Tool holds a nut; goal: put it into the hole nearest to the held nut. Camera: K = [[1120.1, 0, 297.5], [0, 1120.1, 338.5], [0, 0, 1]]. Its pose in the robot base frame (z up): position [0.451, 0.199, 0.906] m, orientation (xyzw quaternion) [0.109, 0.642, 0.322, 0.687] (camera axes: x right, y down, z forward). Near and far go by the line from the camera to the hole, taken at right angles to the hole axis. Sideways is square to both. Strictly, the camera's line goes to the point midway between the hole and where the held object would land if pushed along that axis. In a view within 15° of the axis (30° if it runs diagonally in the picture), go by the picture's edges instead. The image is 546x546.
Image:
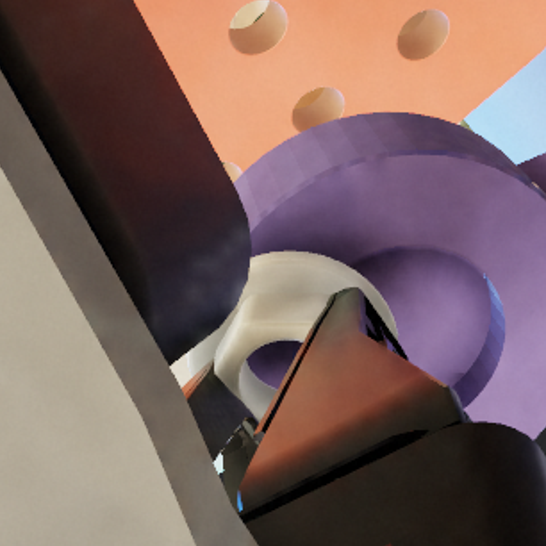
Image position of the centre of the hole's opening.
(400,345)

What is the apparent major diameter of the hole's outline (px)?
219

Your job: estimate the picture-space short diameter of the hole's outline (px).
184

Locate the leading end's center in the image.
(292,346)

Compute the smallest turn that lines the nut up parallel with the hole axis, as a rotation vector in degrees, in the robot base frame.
[-2, -9, -8]

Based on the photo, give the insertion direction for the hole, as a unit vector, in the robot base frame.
[0.97, -0.23, 0.00]

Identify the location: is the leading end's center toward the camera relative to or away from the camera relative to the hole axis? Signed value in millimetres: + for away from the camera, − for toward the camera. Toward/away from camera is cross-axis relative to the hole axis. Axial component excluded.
-12.0

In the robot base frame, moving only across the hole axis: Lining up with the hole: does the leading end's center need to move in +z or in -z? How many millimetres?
12.9 mm -z

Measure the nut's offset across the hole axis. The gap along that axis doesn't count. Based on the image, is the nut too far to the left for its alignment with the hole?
Yes

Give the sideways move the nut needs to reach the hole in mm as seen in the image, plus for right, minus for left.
+16.0 mm

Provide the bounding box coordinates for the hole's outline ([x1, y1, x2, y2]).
[292, 245, 504, 437]

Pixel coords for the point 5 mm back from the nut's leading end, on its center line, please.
(291,361)

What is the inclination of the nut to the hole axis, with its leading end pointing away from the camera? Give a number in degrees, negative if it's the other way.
6

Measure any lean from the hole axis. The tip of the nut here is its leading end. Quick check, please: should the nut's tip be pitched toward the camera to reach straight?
Yes

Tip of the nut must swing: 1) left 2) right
1

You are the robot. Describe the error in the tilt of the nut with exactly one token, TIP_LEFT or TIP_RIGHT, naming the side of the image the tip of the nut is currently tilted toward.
TIP_RIGHT

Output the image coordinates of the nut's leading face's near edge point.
(253,254)

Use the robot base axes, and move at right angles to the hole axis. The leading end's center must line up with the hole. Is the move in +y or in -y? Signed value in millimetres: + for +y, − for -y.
14.9

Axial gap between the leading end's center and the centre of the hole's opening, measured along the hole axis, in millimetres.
6.8 mm

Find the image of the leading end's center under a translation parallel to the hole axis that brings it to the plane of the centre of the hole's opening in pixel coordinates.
(286,326)

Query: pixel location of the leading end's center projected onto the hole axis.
(410,366)
